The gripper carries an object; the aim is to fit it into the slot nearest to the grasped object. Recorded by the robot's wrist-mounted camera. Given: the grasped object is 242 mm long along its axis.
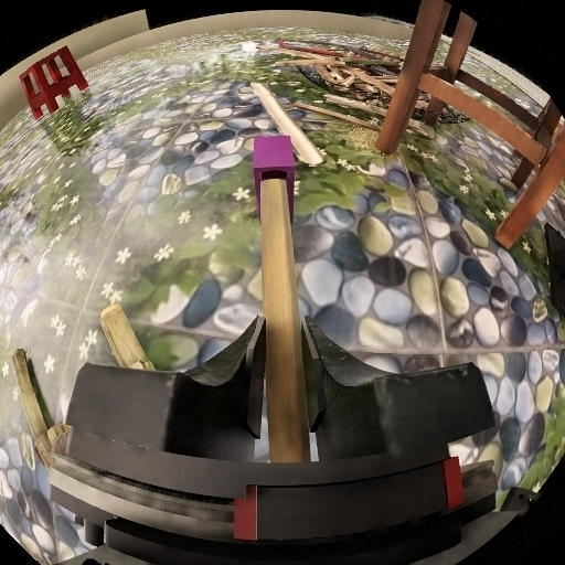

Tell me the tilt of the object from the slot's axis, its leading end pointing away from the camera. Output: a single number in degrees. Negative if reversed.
0

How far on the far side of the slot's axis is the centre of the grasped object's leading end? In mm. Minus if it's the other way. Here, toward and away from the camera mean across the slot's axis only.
-3.8

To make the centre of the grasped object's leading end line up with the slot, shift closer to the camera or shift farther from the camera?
farther

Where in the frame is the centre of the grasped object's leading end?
(273, 182)

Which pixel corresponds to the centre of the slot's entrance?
(274, 174)

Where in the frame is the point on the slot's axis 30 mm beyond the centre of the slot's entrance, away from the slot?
(275, 196)

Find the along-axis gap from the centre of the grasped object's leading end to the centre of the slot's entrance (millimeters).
15.7

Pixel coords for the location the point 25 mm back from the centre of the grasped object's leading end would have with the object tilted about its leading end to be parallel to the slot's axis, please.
(274, 202)

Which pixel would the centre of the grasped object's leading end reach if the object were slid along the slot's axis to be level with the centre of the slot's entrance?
(272, 171)
